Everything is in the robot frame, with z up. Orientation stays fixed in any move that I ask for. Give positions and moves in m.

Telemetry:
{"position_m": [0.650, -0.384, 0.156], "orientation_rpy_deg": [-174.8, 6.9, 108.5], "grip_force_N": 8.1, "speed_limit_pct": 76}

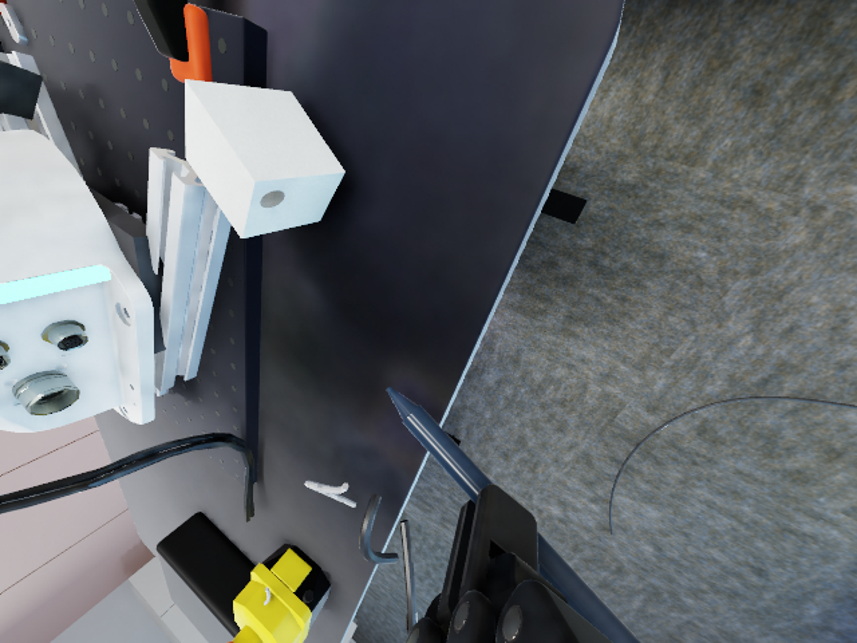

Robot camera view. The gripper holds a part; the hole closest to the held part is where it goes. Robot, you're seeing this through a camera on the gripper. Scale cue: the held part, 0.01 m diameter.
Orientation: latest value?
[-174.8, 6.9, 108.5]
